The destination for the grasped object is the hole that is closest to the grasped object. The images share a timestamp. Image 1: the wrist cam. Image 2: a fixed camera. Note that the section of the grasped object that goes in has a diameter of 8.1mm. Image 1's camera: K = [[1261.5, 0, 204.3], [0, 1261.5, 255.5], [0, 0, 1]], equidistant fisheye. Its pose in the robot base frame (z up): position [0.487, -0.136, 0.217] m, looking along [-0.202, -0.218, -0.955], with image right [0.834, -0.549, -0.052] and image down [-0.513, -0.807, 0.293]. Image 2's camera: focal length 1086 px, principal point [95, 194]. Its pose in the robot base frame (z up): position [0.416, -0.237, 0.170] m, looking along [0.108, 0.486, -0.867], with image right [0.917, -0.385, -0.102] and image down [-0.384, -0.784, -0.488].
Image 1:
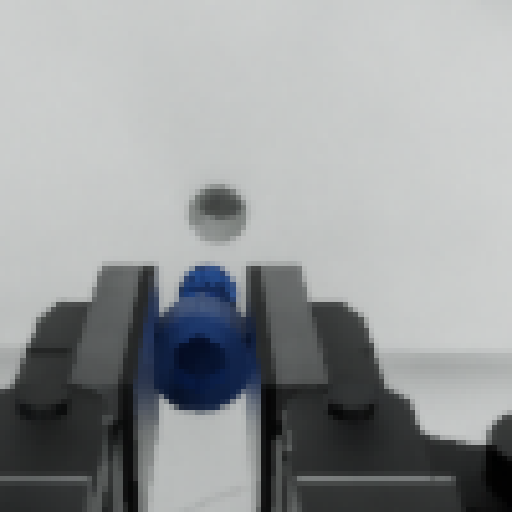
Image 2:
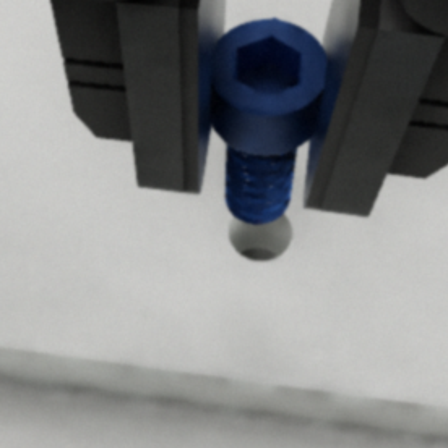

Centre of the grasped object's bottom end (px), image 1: [208, 292]
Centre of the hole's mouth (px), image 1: [217, 215]
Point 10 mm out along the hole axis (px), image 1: [214, 233]
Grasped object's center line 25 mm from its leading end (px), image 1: [200, 356]
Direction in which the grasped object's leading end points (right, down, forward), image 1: [0.04, -0.28, 0.96]
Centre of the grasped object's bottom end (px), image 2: [257, 198]
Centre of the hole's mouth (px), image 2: [260, 232]
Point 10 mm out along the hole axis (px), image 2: [262, 198]
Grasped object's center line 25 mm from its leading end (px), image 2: [266, 83]
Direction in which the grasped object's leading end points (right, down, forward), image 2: [0.09, 0.50, 0.86]
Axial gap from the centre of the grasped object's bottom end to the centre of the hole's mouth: 20.2 mm
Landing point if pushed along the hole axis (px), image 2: [253, 267]
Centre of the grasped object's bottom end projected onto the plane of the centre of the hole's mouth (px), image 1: [214, 250]

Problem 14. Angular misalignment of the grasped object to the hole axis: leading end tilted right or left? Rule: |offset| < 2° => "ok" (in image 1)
ok

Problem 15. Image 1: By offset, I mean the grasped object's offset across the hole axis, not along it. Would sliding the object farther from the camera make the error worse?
Yes
